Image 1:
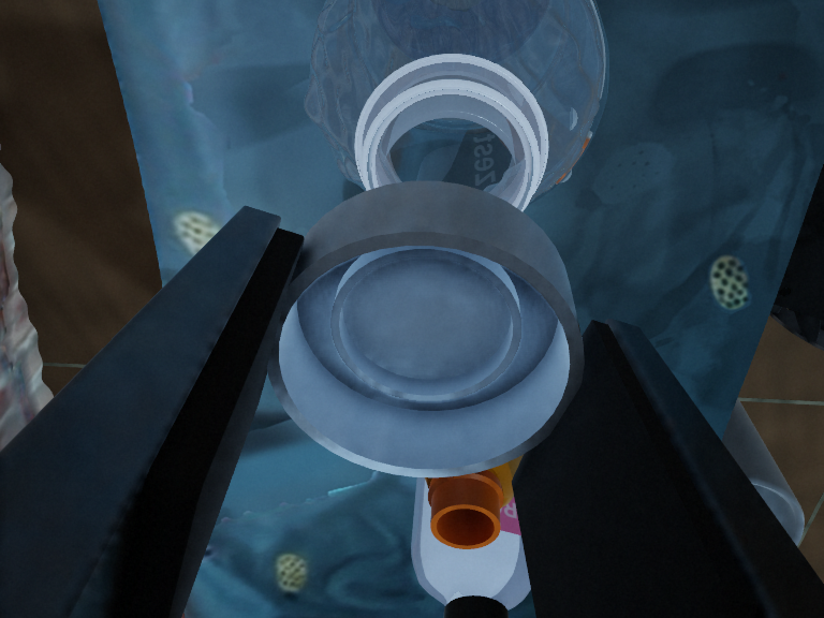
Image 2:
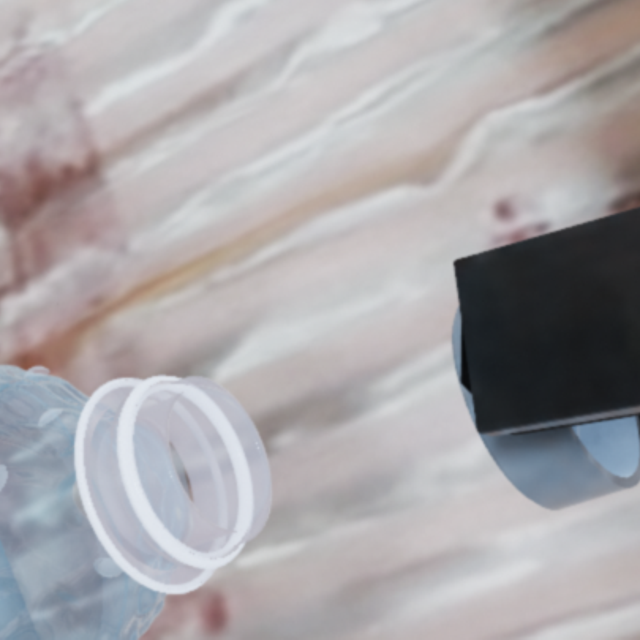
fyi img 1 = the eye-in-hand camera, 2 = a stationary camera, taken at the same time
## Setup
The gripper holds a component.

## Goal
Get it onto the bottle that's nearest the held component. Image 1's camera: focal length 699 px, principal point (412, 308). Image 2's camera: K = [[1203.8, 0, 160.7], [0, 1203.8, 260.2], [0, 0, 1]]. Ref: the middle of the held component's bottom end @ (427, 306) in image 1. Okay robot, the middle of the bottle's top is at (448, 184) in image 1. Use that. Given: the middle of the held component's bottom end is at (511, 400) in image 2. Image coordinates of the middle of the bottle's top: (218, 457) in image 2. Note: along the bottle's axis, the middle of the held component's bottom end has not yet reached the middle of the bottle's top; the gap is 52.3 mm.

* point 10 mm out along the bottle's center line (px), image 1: (447, 208)
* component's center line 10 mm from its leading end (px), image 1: (423, 358)
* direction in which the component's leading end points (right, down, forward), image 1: [0.06, -0.58, 0.81]
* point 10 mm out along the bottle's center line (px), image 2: (263, 439)
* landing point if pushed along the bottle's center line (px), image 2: (241, 499)
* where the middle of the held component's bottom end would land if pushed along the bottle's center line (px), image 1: (441, 142)
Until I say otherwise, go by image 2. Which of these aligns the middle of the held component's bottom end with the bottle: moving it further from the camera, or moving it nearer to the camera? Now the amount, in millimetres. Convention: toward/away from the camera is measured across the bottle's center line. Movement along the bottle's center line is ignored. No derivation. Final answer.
2 mm nearer
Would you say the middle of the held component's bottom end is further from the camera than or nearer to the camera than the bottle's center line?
further
